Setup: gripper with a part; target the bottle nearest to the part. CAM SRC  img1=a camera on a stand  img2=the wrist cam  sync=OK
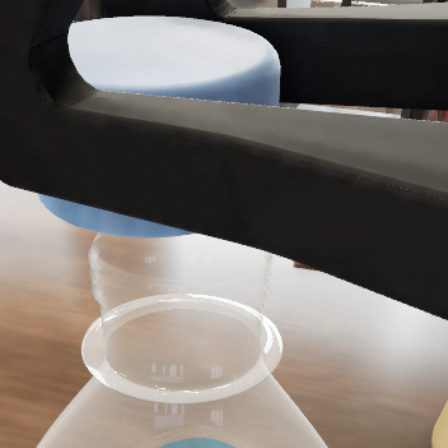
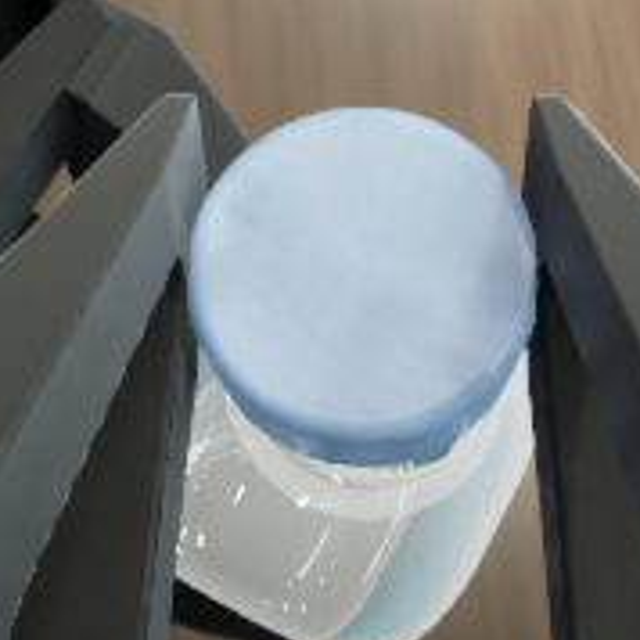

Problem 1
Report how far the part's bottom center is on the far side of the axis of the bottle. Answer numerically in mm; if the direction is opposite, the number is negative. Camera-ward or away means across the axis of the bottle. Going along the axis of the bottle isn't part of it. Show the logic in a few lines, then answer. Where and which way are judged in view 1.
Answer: View 1: bottom at (158, 179), bottle at (183, 245)
View 2: bottom at (364, 310), bottle at (389, 351)
Let g be the gap along the axis, d the offset away from view 1's camera, and s the offset to the right in view 1
s ≈ -3.2 mm
In view 1 it looks 8.4 mm out along the axis: 0.92 g + 0.38 d + 0.01 s = 8.4
In view 2 it looks 1.7 mm out along the axis: 0.27 g + 0.86 d - 0.44 s = 1.7
Solving: g = 10.4 mm, d = -2.9 mm
=> -2.9

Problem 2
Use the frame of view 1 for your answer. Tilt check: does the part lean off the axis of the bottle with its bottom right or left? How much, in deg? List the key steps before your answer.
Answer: Bottom at (158, 179)
10 mm back along its center line: (151, 98)
If it were straight, that would be at (156, 95)
The difference has a component of 5.1 px left
At about 8.43 px/mm, that's 5.1 / 8.43 = 0.6 mm
Its top leans asin(0.6 / 10) = 3° that way, so its bottom points right
=> right, 3 degrees

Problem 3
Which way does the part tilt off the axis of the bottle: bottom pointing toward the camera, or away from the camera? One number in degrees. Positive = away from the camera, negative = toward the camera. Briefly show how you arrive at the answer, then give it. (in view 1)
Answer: Bottom at (158, 179)
10 mm back along its center line: (151, 98)
If it were straight, that would be at (156, 95)
The difference has a component of 2.3 px toward the camera
At about 1.55 px/mm, that's 2.3 / 1.55 = 1.5 mm
Its top leans asin(1.5 / 10) = 9° that way, so its bottom points away from the camera
=> 9
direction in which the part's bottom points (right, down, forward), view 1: [-0.02, 0.72, 0.69]
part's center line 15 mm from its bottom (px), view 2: (362, 268)
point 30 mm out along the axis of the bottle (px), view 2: (450, 271)
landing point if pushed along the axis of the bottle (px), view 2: (349, 335)
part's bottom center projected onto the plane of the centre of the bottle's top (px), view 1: (160, 253)

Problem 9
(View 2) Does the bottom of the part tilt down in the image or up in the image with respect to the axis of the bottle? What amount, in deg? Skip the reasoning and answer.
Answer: up, 1 degree
